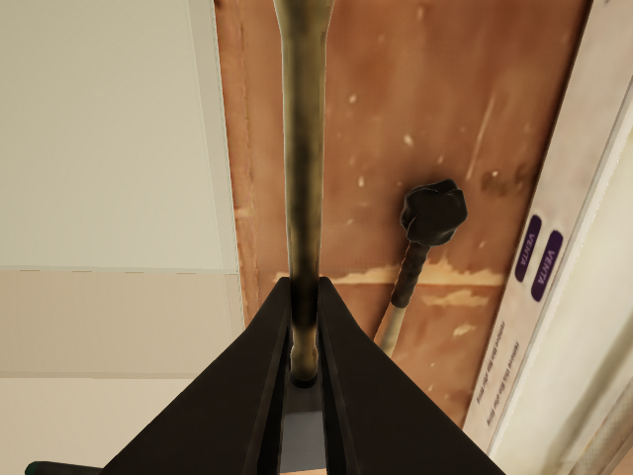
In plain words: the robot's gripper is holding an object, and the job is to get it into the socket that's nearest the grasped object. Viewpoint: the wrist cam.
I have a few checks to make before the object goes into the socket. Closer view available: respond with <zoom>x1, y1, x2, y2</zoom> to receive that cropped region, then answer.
<zoom>230, 270, 370, 410</zoom>
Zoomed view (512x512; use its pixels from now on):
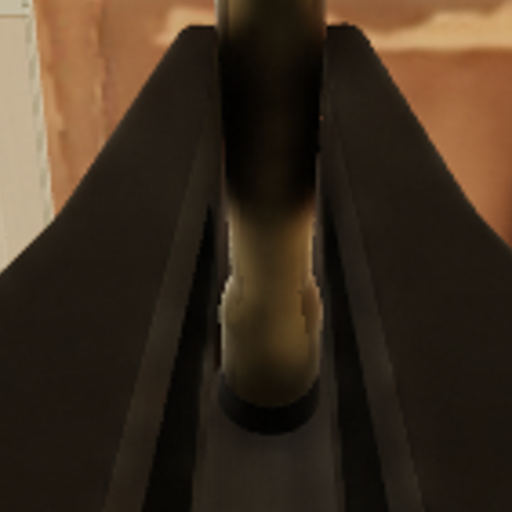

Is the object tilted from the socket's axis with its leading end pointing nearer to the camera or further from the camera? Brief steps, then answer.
If it were straight, the object would be seen about 39° from end-on
It's seen about 36° from end-on
Its tail end leans 39 - 36 = 3° nearer to the camera, so its leading end points further from the camera
=> Further

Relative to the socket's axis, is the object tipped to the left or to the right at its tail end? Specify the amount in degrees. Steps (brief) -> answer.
Leading end at (271, 367)
30 mm back along its center line: (270, 157)
If it were straight, that would be at (307, 146)
The difference has a component of 33.8 px to the left
At about 11.05 px/mm, that's 33.8 / 11.05 = 3.1 mm
Its tail end leans asin(3.1 / 30) = 6° that way, so its leading end points to the right
=> 6° left

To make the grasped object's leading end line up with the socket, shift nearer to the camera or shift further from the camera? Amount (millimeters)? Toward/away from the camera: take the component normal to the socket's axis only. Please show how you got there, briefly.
Leading end at (271, 367), socket at (267, 387)
Gap along the axis ≈ 2.7 mm
Pushed straight in, it lands at (268, 384)
Its miss has a component of 3.1 px further from the camera
Scale that way ≈ 8.17 px/mm
Offset = 3.1 / 8.17 = 0.4 mm
=> 0.4 mm nearer
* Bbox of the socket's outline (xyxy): [214, 344, 320, 435]
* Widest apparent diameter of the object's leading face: 97 px
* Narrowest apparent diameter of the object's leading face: 84 px
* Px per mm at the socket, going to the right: 9.6
